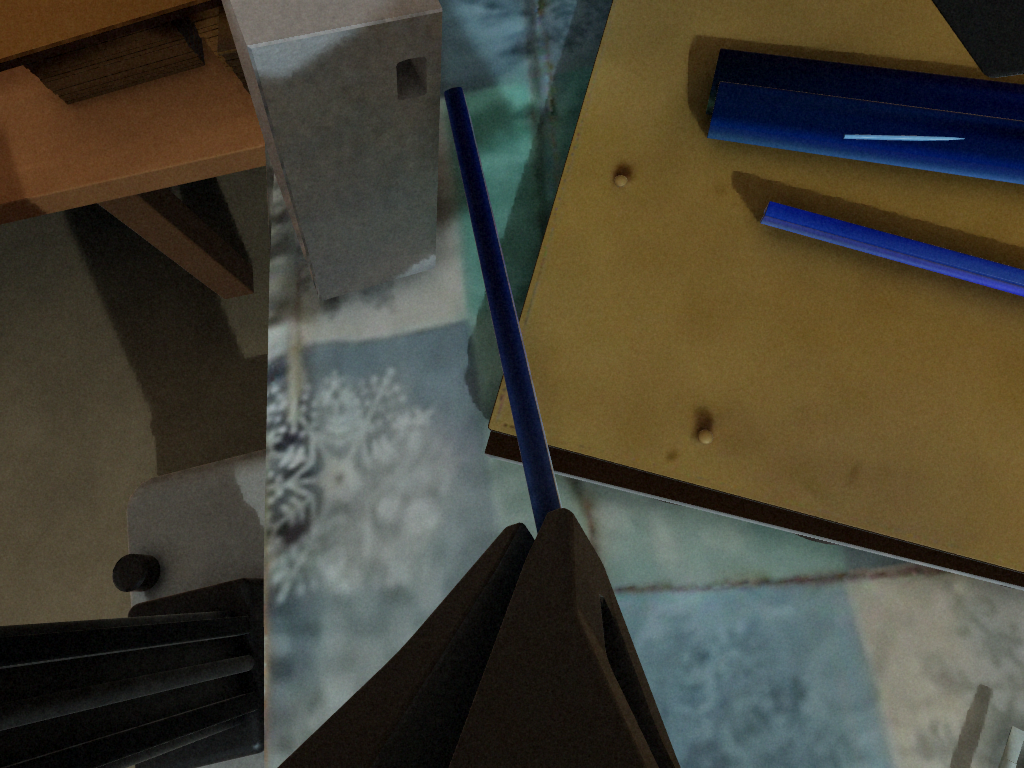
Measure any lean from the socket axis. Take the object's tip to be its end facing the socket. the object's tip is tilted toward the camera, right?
no
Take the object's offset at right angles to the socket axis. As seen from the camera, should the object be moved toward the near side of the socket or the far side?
near
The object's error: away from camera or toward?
Away from the camera.
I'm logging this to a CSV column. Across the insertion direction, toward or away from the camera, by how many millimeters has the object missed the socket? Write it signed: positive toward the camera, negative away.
-6.6
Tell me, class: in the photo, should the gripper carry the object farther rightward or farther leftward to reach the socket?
It should carry it farther leftward.
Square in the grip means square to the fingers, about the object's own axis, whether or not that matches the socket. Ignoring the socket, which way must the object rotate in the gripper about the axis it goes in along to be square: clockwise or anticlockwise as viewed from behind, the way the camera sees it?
anticlockwise
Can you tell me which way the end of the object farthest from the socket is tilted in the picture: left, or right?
Left
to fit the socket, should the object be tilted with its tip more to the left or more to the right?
left
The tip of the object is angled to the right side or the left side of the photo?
It is angled to the right side.
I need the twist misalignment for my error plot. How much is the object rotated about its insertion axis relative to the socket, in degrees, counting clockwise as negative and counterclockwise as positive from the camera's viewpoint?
15°
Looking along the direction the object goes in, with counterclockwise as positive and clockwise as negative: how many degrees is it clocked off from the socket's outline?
15°
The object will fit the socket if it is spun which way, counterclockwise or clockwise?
clockwise
